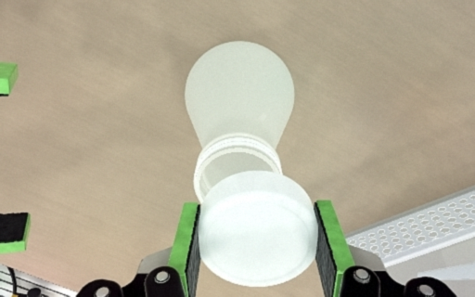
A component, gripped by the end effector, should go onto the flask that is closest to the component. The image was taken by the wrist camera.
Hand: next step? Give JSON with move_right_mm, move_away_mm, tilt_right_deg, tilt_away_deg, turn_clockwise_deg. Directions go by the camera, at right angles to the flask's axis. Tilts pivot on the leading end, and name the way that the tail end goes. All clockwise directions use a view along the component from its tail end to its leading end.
{"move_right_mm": -8.4, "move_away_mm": -5.7, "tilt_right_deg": 1, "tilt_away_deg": -2, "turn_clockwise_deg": 0}
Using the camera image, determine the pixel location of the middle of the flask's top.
[238, 187]
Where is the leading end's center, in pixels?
[256, 217]
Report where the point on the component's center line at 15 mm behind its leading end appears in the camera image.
[257, 239]
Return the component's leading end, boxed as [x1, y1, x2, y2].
[200, 169, 313, 259]
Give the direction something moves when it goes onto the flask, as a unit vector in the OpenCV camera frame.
[0.01, -0.44, 0.90]
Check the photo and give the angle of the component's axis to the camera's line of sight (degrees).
39°
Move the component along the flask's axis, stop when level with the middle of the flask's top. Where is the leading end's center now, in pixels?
[255, 196]
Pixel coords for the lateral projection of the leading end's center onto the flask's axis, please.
[238, 208]
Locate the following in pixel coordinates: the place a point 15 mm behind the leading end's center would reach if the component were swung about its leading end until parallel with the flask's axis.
[257, 238]
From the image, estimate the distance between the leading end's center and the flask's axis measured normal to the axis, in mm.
10 mm
